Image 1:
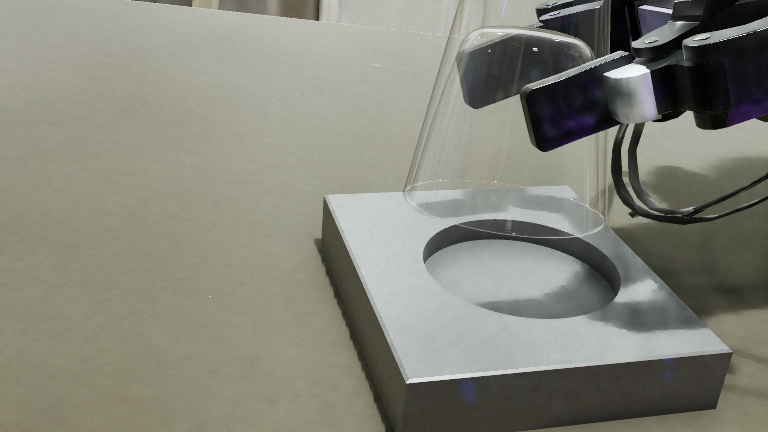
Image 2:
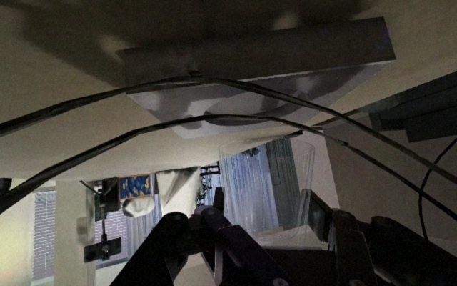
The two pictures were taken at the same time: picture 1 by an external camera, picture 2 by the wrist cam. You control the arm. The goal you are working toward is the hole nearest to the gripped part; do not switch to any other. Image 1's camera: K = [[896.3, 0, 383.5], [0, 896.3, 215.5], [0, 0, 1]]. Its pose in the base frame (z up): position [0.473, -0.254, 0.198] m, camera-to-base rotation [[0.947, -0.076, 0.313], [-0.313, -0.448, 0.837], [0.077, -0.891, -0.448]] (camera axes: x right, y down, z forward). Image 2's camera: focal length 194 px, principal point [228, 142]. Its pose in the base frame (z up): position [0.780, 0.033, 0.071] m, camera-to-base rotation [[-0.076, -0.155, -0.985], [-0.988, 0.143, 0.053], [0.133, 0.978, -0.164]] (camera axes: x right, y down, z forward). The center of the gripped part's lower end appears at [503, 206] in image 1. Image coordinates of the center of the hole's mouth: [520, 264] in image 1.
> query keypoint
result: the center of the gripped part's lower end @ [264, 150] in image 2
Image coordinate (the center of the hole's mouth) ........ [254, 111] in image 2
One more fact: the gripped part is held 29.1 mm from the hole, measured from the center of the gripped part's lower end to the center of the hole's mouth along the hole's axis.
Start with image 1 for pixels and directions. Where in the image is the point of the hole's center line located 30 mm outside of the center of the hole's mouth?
[532, 196]

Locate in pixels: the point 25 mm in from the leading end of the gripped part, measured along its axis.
[513, 140]

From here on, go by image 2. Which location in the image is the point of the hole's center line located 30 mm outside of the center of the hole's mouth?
[260, 150]

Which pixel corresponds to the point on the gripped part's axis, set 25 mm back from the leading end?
[264, 181]

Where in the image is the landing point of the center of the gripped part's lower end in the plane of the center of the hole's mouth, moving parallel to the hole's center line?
[258, 116]

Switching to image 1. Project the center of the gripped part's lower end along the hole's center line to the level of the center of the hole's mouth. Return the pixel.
[493, 273]

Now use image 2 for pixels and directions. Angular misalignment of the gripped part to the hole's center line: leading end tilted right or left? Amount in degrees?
9 deg right

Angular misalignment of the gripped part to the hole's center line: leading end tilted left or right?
right

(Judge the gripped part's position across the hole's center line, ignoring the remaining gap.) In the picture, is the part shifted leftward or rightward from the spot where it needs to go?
It's shifted rightward.

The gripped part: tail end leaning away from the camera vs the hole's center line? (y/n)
no

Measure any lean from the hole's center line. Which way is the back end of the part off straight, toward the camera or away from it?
Toward the camera, by 6°.

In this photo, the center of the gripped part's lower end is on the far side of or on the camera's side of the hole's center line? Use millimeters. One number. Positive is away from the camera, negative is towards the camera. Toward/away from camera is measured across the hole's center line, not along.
+15

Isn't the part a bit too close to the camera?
No
